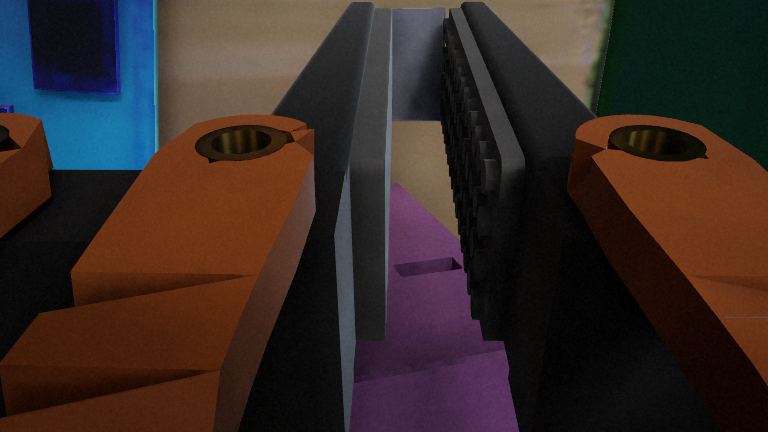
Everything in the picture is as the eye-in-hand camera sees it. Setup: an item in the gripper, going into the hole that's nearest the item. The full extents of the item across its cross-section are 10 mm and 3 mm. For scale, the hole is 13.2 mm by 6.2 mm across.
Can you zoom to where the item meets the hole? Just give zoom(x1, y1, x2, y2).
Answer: zoom(220, 0, 630, 410)
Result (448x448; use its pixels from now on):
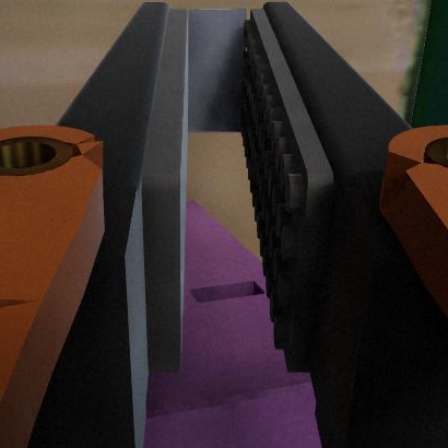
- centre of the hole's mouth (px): (227, 291)
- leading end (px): (214, 132)
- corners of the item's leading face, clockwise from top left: (183, 132), (186, 132), (244, 132), (243, 132)
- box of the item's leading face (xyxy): [183, 132, 244, 132]
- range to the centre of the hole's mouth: 12.5 cm
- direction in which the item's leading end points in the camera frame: [0.00, 0.99, 0.16]
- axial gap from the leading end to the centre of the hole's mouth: 30 mm
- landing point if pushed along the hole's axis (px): (214, 294)
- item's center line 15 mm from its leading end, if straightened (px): (214, 40)
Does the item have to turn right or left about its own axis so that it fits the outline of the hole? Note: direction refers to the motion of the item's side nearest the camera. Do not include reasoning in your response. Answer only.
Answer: right
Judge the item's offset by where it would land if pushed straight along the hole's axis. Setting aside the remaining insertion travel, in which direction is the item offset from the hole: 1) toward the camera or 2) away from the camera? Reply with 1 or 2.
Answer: 1
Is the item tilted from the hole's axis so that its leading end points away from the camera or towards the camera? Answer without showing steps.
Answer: towards
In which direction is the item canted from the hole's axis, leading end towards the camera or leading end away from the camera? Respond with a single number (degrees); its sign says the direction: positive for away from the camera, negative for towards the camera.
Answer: -10
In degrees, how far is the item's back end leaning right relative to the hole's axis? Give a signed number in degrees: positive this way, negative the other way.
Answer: +1
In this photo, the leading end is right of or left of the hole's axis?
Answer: left
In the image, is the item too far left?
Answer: Yes
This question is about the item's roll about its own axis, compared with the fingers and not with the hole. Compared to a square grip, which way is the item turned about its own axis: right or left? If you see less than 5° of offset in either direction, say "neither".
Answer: left
